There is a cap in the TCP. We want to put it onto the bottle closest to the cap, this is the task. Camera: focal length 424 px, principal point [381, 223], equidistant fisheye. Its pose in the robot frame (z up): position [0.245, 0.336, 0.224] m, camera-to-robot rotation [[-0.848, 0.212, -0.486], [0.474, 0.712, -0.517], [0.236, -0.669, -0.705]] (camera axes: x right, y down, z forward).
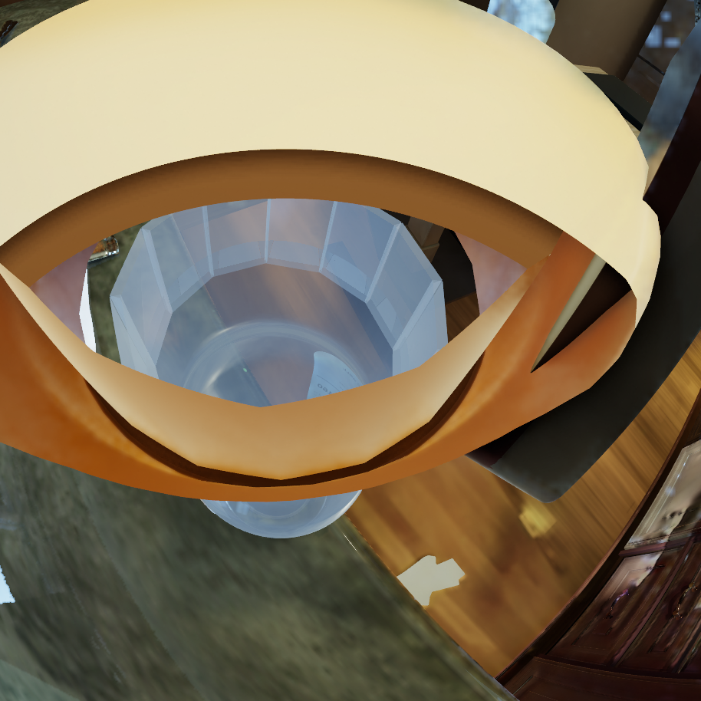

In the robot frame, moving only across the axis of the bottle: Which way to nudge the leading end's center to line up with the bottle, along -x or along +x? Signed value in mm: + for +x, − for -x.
-1.5
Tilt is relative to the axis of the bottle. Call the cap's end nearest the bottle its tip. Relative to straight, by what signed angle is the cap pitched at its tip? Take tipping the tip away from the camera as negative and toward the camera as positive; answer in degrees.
+2.0°
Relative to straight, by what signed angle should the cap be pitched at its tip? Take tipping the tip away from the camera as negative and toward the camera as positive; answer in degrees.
-2.0°
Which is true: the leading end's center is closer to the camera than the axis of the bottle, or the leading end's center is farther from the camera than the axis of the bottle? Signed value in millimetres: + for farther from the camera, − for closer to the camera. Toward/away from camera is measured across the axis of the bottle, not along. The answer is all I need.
-1.3
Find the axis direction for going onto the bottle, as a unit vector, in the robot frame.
[0.00, 0.00, -1.00]
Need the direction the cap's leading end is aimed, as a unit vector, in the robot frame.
[-0.06, 0.06, -1.00]
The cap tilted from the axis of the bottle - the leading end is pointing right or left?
Right
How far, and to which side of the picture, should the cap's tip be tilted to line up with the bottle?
4.4° to the left
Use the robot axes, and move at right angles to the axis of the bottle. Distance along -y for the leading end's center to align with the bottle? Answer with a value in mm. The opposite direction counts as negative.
0.7
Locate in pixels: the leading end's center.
[277, 266]
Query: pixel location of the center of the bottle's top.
[285, 290]
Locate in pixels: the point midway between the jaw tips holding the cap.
[270, 275]
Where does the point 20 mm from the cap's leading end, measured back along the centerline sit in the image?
[275, 87]
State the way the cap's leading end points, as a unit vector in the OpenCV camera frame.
[-0.16, 0.70, 0.70]
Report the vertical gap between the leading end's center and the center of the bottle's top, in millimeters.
6.3 mm
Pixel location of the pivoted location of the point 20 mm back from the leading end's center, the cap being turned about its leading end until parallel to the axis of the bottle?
[296, 94]
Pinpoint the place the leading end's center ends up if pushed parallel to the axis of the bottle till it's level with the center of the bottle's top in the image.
[274, 298]
